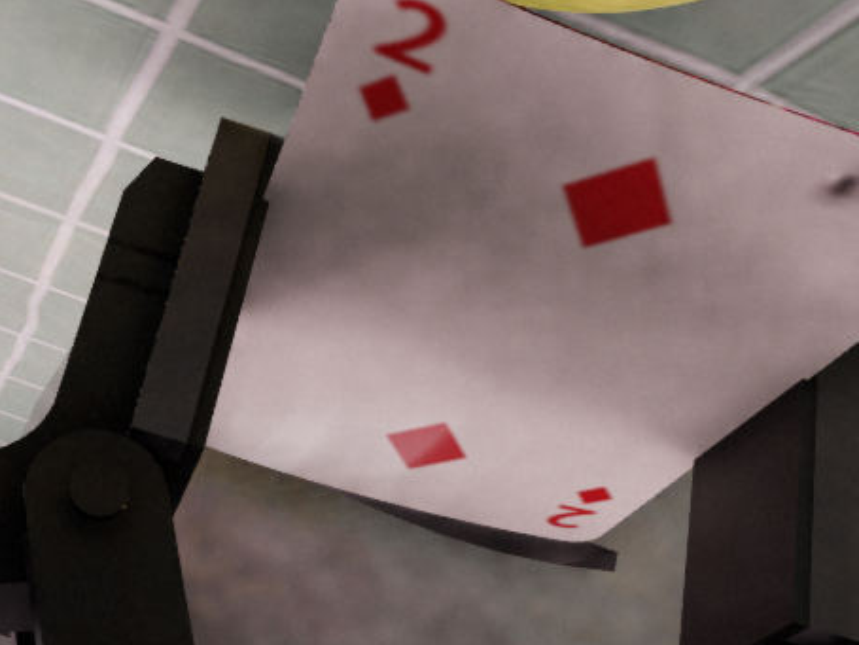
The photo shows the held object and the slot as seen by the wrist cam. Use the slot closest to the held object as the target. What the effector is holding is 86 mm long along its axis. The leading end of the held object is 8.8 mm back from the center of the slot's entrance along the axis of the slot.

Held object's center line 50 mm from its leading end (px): [529, 308]
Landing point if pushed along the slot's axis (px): [359, 505]
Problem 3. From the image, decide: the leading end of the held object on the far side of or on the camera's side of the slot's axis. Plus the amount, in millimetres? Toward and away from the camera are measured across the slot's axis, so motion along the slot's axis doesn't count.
Camera's side, 9 mm
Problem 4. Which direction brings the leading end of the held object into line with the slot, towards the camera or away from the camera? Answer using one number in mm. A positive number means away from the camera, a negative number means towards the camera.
9
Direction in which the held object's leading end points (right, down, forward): [-0.20, 0.39, 0.90]
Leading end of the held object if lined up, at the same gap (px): [449, 495]
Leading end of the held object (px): [383, 495]
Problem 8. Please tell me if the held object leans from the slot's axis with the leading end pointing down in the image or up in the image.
Down
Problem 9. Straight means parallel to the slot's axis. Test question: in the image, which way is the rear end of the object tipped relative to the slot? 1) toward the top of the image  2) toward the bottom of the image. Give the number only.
1
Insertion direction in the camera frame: [-0.29, 0.19, 0.94]
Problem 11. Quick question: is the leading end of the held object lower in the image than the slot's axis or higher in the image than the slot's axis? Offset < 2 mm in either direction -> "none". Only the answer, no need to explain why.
Higher
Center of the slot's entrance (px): [422, 506]
